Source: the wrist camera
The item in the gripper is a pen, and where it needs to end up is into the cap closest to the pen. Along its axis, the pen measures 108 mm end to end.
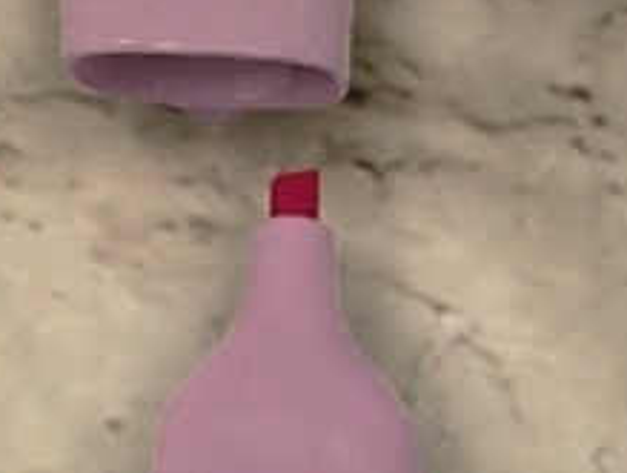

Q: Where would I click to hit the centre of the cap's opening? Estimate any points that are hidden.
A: (208, 81)
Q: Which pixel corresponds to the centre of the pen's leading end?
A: (295, 167)
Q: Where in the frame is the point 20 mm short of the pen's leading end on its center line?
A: (289, 399)
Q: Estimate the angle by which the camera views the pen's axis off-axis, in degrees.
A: 64 degrees
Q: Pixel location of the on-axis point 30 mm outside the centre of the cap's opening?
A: (205, 439)
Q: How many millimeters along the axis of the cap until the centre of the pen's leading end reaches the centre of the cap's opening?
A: 7.2 mm
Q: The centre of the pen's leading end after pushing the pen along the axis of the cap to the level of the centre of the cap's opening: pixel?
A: (297, 78)
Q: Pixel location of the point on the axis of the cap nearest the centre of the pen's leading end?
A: (207, 169)
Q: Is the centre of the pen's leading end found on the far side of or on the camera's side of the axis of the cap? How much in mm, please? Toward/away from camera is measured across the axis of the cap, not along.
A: camera's side, 2.3 mm
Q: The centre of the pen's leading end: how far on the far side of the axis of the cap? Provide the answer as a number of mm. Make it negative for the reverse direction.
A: -2.3
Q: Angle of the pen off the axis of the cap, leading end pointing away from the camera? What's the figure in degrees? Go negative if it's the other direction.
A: 12
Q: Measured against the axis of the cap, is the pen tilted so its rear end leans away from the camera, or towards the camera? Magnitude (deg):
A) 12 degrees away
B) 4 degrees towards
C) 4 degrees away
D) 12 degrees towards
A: D
